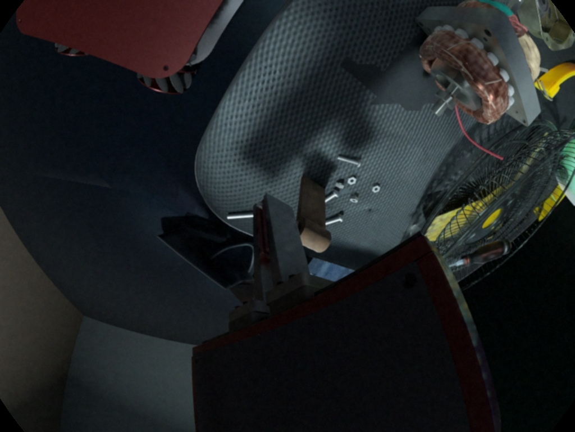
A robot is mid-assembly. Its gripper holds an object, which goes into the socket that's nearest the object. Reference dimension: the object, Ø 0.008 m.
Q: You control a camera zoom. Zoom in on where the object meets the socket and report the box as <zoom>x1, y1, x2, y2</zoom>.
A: <zoom>240, 160, 340, 260</zoom>
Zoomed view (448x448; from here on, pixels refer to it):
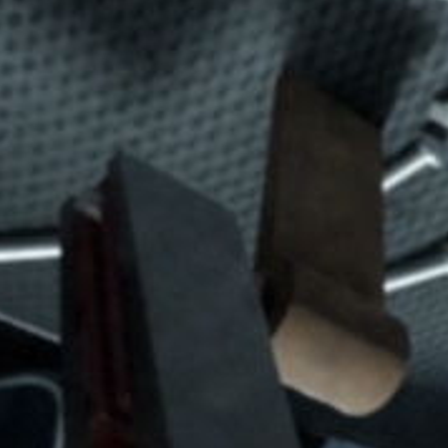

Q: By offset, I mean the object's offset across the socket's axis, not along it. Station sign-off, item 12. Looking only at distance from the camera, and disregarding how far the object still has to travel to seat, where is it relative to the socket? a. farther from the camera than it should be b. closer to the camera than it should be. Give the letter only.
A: a

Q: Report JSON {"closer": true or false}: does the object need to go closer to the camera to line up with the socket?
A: {"closer": true}

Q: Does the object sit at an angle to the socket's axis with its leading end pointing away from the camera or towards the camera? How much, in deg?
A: 4° away

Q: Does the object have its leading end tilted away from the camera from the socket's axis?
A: Yes

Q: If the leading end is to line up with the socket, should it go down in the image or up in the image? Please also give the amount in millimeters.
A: 1 mm down

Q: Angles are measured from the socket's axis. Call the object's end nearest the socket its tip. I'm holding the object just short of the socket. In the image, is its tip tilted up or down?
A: Down

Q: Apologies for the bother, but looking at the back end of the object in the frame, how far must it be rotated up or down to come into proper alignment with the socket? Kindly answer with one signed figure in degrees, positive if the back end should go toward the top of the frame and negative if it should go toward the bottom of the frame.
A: -3°

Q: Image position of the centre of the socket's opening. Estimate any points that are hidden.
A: (257, 306)

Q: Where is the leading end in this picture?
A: (251, 297)

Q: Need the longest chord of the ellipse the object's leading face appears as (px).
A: 47

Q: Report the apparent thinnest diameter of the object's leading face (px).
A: 26

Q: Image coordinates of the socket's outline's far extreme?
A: (243, 299)

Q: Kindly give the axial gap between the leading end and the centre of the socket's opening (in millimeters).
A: 1

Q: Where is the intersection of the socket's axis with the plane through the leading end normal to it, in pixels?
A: (254, 304)

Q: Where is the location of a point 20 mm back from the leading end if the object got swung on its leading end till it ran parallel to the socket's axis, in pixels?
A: (153, 247)

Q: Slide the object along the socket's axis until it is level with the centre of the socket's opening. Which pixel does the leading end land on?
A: (254, 299)

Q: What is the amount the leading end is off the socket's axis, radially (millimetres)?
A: 2
